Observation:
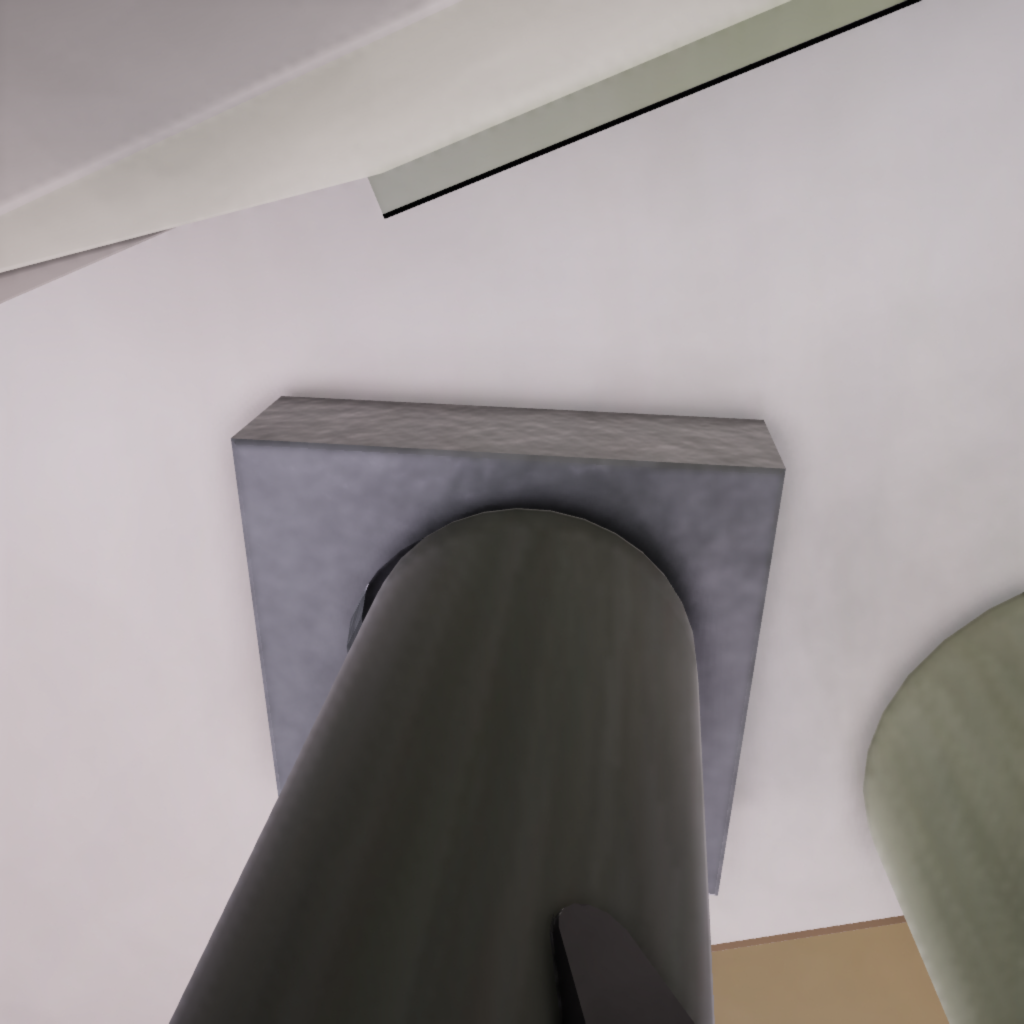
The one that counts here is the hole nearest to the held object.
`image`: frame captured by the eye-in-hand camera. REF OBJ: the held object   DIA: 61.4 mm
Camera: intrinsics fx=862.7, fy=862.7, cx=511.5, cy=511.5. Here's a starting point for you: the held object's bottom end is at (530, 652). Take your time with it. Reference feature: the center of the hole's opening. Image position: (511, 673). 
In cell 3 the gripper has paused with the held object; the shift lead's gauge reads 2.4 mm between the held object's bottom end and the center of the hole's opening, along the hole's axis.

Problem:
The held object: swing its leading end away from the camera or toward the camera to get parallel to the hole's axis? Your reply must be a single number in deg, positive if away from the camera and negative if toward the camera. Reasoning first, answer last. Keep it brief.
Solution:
If it were straight, the held object would be seen about 35° from end-on
It's seen about 34° from end-on
Its rear end leans 35 - 34 = 1° toward the camera, so its leading end points away from the camera
So: -1
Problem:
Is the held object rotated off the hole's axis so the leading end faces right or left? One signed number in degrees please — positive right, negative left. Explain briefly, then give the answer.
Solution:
Leading end at (530, 652)
50 mm back along its center line: (490, 851)
If it were straight, that would be at (495, 856)
The difference has a component of 6.2 px left
At about 7.23 px/mm, that's 6.2 / 7.23 = 0.9 mm
Its rear end leans asin(0.9 / 50) = 1° that way, so its leading end points right
So: 1
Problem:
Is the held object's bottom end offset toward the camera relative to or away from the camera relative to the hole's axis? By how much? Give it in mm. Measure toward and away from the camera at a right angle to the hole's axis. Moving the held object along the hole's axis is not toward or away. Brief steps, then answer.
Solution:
Leading end at (530, 652), hole at (511, 673)
Gap along the axis ≈ 2.4 mm
Pushed straight in, it lands at (531, 645)
Its miss has a component of 31.3 px toward the camera
Scale that way ≈ 4.25 px/mm
Offset = 31.3 / 4.25 = 7.4 mm
So: 7.4 mm toward
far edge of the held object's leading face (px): (507, 775)
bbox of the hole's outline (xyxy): [348, 520, 684, 803]
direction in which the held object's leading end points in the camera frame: [0.13, -0.40, 0.91]
